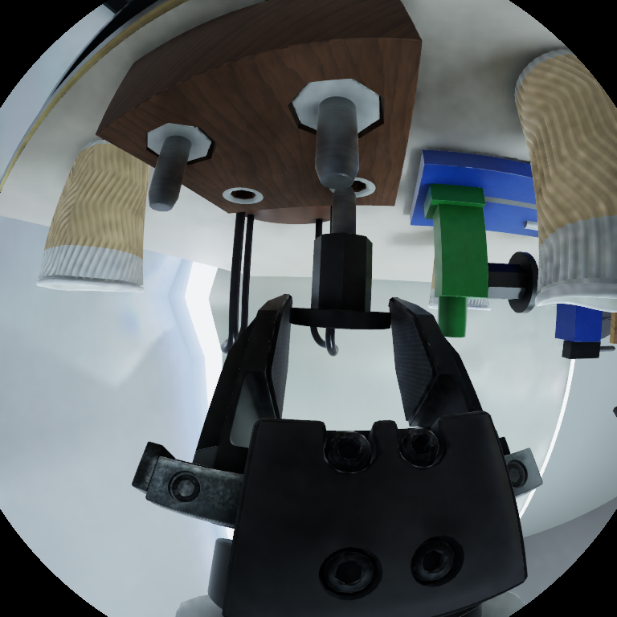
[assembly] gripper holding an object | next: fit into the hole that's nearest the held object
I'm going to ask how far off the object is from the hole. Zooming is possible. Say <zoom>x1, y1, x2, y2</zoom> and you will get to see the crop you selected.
<zoom>280, 160, 400, 280</zoom>
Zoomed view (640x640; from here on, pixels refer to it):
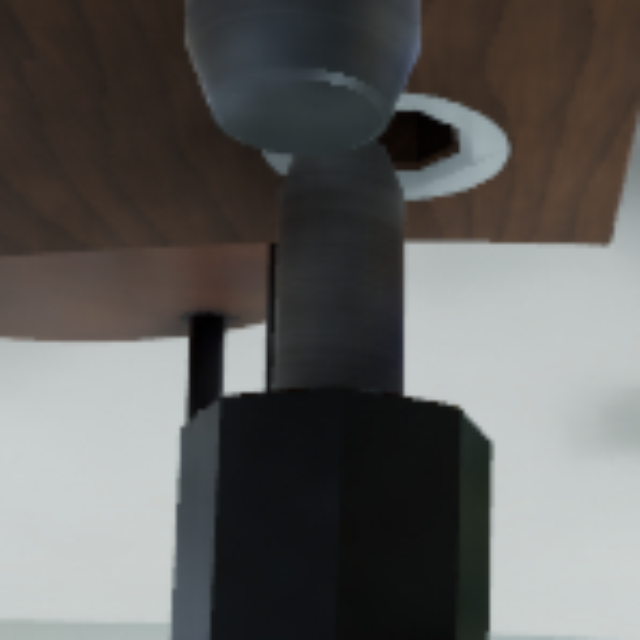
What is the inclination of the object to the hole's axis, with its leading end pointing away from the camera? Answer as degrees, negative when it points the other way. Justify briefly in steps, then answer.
If it were straight, the object would be seen about 63° from end-on
It's seen about 63° from end-on
Its back end leans 63 - 63 = 0°
Final answer: 0
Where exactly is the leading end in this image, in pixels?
[341, 151]
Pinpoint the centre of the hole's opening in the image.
[384, 149]
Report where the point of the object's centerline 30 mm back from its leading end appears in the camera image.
[334, 505]
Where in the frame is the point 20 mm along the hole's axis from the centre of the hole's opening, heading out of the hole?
[384, 378]
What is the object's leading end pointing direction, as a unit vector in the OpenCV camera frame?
[0.05, -1.00, 0.00]
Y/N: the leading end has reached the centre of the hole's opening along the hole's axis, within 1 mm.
Yes
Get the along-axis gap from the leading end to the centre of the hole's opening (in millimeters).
0.5 mm
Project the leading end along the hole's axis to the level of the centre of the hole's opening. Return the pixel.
[341, 146]
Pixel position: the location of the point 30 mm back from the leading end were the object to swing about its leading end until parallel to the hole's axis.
[336, 506]
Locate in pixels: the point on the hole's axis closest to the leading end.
[384, 154]
